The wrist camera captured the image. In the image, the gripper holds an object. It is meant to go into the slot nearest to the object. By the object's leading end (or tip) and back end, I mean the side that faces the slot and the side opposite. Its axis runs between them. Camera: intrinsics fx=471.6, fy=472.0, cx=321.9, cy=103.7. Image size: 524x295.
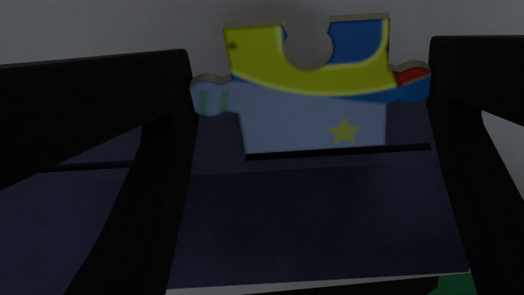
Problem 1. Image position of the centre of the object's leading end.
[315, 145]
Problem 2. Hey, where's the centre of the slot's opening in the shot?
[337, 151]
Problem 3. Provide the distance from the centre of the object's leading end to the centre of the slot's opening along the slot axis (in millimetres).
14.7 mm
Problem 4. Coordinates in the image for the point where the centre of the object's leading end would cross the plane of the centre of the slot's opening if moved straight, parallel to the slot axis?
[319, 200]
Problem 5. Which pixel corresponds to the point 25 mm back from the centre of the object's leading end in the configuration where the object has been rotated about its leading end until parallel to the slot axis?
[307, 31]
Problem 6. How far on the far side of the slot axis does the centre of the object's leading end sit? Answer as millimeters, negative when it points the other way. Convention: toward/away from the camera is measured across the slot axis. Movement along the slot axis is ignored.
-19.0
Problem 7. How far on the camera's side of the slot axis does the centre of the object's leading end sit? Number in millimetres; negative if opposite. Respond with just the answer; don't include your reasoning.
+19.0
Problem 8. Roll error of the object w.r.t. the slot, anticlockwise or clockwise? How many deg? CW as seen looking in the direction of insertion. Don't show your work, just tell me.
Anticlockwise, 1 degree
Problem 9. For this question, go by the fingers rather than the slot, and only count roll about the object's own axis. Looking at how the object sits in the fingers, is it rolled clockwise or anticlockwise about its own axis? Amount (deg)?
Anticlockwise, 1 degree
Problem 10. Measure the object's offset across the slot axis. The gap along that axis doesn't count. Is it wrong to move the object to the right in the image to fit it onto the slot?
No
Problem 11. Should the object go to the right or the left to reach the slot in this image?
The right
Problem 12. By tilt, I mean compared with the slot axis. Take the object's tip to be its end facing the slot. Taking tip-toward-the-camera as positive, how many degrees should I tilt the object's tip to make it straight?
7 degrees
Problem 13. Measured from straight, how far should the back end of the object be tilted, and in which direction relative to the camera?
7°, away from the camera
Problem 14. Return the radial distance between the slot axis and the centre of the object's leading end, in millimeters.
19.7 mm
